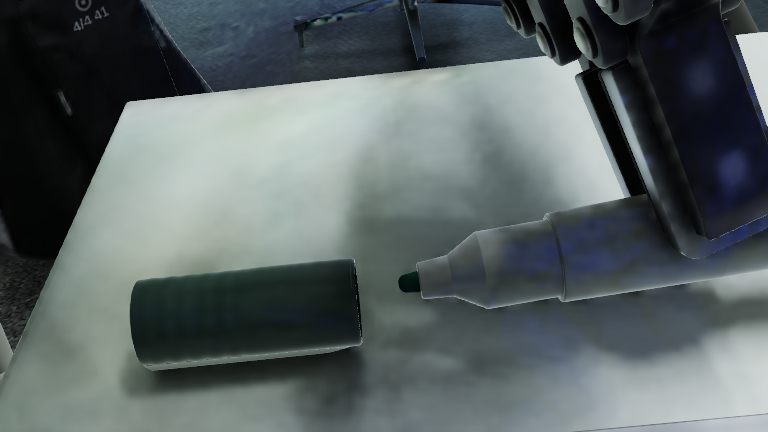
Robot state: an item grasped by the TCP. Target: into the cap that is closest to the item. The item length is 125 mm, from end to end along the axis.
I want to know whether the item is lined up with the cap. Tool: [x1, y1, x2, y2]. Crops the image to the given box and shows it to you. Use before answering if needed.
[280, 130, 550, 400]
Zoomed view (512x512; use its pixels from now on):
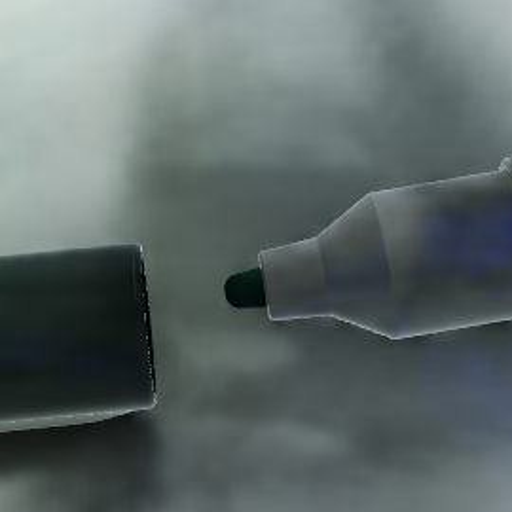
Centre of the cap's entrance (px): (148, 324)
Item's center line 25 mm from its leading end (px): (468, 251)
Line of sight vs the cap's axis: 88°
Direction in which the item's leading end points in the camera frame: [-0.99, 0.17, 0.01]
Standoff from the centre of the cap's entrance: 8.1 mm
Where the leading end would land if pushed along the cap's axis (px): (145, 301)
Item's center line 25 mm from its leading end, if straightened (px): (470, 268)

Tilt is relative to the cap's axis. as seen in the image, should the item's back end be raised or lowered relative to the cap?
it should be lowered.

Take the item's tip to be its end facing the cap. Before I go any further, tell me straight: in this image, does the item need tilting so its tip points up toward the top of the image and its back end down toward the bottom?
Yes

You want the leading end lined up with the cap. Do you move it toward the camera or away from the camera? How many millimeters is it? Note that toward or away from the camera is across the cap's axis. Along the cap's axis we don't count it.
Unclear from this view: probably between 6.0 mm toward and 17.0 mm away. I'd look again from closer, or from another side.
